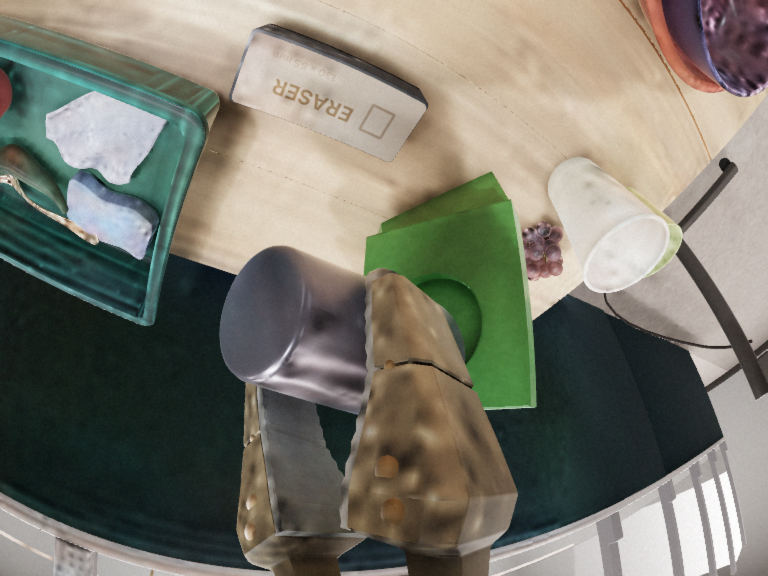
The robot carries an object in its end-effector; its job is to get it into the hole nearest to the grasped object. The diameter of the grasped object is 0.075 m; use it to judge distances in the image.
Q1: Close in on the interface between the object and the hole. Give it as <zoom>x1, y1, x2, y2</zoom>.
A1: <zoom>180, 150, 600, 570</zoom>
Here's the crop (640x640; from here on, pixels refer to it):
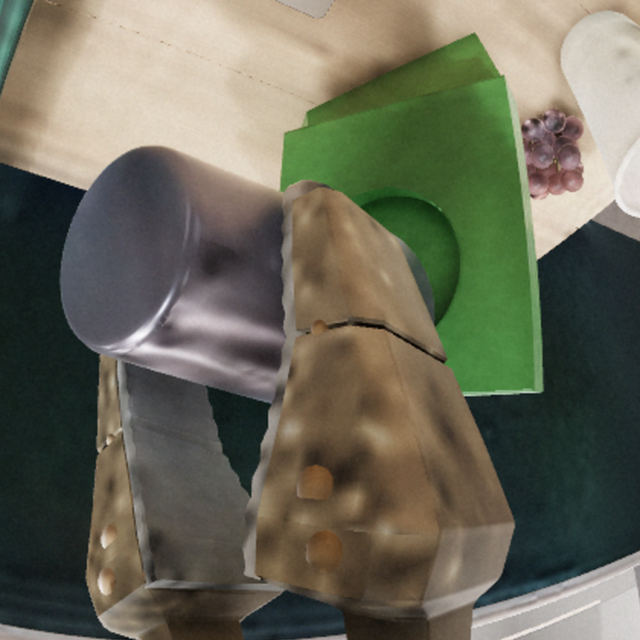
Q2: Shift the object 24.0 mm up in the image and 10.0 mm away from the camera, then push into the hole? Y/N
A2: Yes. It's already straight, so go ahead.
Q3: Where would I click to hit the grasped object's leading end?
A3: (340, 319)
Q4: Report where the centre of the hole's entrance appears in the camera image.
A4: (375, 269)
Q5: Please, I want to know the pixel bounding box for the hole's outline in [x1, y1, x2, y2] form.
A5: [301, 187, 460, 357]
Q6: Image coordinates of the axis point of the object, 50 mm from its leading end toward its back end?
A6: (258, 293)
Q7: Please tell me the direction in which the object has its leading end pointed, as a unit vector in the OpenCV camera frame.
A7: [0.53, 0.32, 0.78]
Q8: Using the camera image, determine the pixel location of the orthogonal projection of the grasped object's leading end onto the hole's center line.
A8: (344, 252)
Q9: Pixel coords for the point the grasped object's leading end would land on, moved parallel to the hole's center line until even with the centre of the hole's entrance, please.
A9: (372, 329)
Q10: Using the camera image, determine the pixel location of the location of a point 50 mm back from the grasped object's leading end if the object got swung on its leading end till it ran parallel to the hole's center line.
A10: (257, 292)
